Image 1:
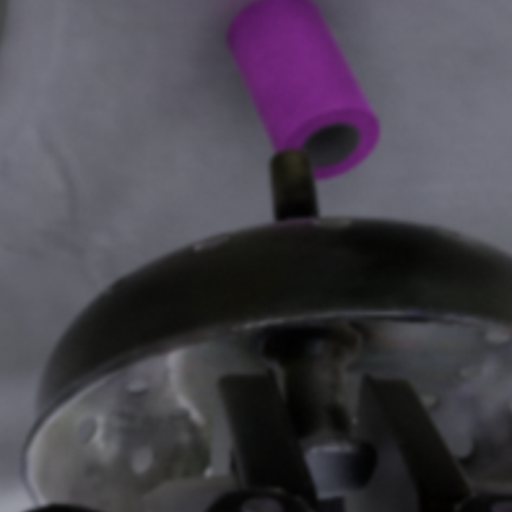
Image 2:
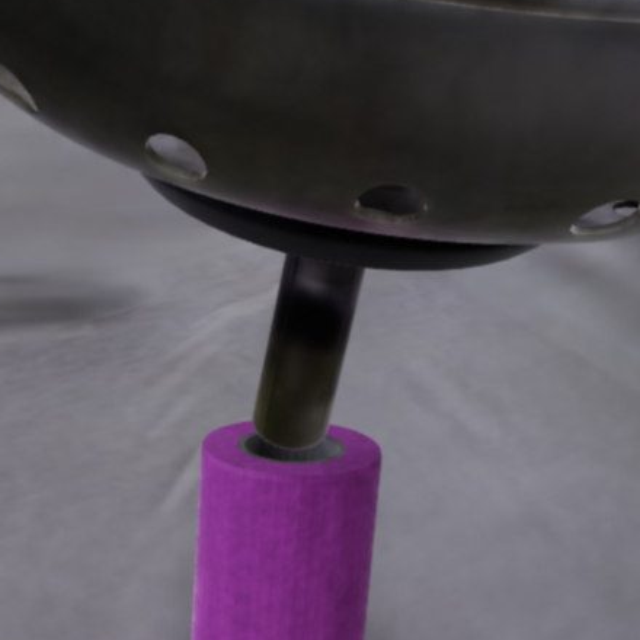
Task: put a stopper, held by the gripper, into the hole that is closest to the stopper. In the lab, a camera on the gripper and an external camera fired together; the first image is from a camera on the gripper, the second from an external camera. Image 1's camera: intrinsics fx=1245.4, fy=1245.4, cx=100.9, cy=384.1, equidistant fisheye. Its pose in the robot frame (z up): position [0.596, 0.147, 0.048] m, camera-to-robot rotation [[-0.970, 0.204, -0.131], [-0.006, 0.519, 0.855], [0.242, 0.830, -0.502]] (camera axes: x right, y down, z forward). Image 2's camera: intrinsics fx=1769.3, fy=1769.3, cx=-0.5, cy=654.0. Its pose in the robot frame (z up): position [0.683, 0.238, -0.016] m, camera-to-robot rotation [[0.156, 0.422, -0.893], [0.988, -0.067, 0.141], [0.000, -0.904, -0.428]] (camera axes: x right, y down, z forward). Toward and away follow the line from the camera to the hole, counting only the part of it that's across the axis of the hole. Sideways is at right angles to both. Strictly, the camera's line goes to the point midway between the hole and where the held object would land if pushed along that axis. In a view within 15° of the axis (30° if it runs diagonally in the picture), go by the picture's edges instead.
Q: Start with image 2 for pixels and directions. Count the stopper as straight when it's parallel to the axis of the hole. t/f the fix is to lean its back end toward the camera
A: false
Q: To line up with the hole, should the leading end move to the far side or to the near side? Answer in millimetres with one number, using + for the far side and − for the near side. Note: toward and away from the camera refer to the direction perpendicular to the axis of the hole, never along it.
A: 9.4
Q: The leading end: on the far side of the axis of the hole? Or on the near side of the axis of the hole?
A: near side
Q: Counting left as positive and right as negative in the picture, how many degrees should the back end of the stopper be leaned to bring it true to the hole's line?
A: 7°
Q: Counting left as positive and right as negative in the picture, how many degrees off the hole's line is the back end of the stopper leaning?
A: -7°
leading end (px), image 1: x=289, y=158
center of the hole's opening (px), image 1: x=330, y=145
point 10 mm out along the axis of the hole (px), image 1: x=353, y=192
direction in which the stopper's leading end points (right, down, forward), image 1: [-0.01, -0.88, 0.47]
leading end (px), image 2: x=287, y=435
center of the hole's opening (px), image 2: x=291, y=446
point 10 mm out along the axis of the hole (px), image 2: x=298, y=343
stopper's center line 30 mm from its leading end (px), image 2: x=358, y=112
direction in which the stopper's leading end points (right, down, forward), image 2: [-0.09, 0.78, 0.62]
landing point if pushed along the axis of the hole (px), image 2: x=284, y=478
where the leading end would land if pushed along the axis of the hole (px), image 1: x=281, y=139
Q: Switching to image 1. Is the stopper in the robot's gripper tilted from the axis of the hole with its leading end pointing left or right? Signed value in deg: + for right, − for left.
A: 14
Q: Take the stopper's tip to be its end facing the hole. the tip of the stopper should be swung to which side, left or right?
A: left
